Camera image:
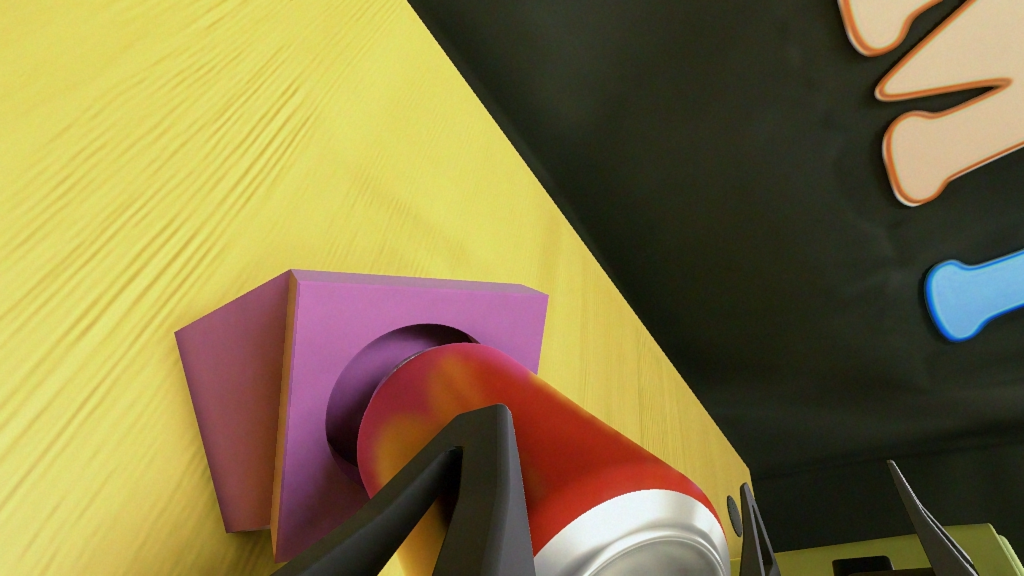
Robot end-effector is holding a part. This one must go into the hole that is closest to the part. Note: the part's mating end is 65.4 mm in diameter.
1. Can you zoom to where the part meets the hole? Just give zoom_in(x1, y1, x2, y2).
zoom_in(190, 106, 660, 576)
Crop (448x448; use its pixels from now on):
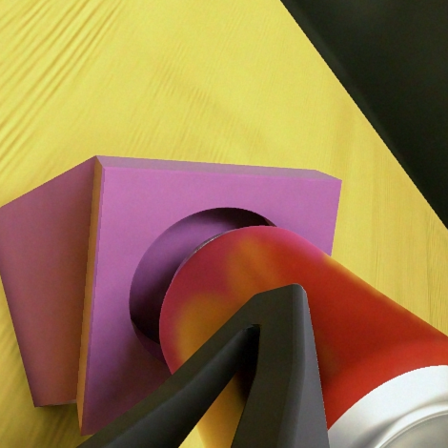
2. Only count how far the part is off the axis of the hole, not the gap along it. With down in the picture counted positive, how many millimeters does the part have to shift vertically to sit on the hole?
-1.7 mm
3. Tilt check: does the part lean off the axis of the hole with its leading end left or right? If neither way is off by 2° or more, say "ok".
ok
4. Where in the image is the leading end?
(236, 294)
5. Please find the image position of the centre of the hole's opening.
(219, 291)
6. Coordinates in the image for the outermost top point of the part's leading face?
(234, 228)
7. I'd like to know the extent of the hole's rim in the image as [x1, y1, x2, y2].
[129, 207, 296, 371]
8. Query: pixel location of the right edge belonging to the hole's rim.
(297, 275)
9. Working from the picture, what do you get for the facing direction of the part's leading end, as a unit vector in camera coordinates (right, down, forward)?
[-0.44, -0.19, 0.88]
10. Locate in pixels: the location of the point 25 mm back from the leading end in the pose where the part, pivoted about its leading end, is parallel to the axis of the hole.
(260, 322)
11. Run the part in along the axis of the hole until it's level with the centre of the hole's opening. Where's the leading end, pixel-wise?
(234, 292)
